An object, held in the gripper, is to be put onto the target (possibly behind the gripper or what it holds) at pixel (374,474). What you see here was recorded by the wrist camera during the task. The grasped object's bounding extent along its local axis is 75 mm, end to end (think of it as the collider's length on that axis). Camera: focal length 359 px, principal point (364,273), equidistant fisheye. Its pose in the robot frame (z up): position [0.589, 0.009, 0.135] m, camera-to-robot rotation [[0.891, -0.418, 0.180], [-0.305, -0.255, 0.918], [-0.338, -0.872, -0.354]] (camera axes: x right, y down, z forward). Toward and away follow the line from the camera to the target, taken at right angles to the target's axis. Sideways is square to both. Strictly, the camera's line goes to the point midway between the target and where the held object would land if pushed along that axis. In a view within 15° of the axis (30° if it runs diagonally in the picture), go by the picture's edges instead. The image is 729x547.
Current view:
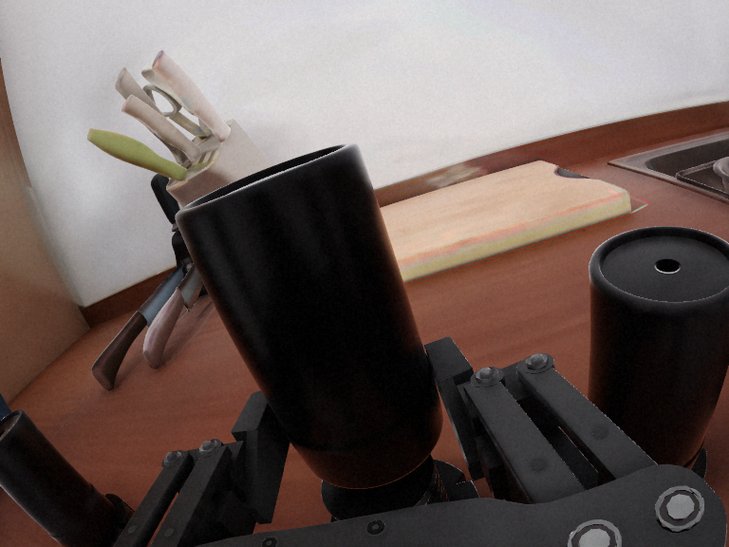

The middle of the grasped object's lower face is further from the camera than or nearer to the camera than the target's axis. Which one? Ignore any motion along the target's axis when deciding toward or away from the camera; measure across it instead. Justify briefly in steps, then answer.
Leading end at (370,427), target at (374,474)
Gap along the axis ≈ 11.4 mm
Pushed straight on, it lands at (382,449)
Its miss has a component of 17.9 px further from the camera
Scale that way ≈ 2.4 px/mm
Offset = 17.9 / 2.4 = 7.5 mm
Answer: further

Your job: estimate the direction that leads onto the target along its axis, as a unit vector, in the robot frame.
[0.00, 0.00, -1.00]

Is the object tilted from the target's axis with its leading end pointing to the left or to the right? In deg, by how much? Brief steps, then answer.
Leading end at (370,427)
50 mm back along its center line: (305,280)
If it were straight, that would be at (298,279)
The difference has a component of 6.0 px to the right
At about 4.44 px/mm, that's 6.0 / 4.44 = 1.4 mm
Its back end leans asin(1.4 / 50) = 2° that way, so its leading end points to the left
Answer: 2° left

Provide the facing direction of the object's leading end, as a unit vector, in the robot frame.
[-0.03, 0.06, -1.00]

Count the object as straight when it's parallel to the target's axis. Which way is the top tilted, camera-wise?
Toward the camera.

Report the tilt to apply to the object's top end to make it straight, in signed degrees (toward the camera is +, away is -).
-3°

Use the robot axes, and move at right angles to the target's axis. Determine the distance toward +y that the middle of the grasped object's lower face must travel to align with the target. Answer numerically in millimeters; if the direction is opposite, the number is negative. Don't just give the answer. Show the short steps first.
Move to the right ≈ -5.8 mm, along [1.00, 0.03, 0.00]
Move further from the camera ≈ -7.5 mm, along [-0.03, 1.00, 0.00]
y: -5.8 × 0.03 + -7.5 × 1.0 = -7.7 mm
Answer: -7.7

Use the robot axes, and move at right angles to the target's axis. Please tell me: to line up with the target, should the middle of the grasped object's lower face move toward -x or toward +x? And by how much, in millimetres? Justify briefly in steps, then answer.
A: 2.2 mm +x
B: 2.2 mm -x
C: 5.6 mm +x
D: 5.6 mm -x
Move to the right ≈ -5.8 mm, along [1.00, 0.03, 0.00]
Move further from the camera ≈ -7.5 mm, along [-0.03, 1.00, 0.00]
x: -5.8 × 1.0 + -7.5 × -0.03 = -5.6 mm
Answer: D

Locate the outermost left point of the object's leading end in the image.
(304,458)

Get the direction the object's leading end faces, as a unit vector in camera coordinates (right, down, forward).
[0.29, 0.87, 0.40]

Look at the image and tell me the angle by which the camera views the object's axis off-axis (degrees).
43

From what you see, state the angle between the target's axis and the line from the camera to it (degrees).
39
